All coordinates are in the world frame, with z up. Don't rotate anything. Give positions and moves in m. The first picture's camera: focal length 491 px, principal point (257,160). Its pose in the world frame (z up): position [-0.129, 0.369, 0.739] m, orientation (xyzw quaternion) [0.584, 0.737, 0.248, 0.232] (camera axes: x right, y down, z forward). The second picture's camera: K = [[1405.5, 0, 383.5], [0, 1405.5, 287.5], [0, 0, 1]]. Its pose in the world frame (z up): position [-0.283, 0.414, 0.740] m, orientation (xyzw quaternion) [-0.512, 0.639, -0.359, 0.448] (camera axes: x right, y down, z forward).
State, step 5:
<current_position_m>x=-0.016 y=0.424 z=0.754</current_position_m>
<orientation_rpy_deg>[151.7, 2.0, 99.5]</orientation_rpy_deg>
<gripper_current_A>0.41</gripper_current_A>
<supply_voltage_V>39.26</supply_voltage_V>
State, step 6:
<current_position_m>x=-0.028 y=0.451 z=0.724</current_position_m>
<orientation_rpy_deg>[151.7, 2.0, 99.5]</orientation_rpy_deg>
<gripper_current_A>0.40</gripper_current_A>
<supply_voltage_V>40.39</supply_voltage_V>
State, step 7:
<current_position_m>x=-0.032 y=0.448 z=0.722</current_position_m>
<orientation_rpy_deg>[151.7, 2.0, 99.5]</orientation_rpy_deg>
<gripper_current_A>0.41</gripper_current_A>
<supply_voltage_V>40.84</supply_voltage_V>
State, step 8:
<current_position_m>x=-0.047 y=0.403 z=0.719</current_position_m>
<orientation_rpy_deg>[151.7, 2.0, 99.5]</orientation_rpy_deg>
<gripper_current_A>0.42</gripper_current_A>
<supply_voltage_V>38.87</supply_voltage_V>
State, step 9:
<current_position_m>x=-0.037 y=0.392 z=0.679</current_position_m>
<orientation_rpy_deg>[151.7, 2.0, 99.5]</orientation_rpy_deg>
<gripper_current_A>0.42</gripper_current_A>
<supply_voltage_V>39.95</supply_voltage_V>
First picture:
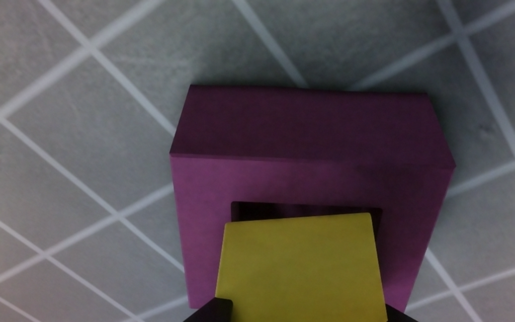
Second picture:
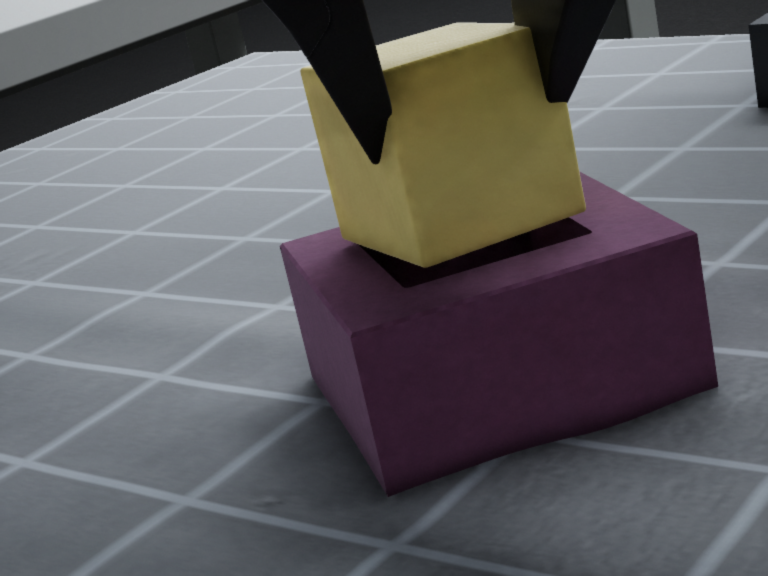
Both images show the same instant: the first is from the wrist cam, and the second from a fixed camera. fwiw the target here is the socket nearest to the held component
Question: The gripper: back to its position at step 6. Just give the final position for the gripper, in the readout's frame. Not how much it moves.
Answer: x=-0.028 y=0.451 z=0.724
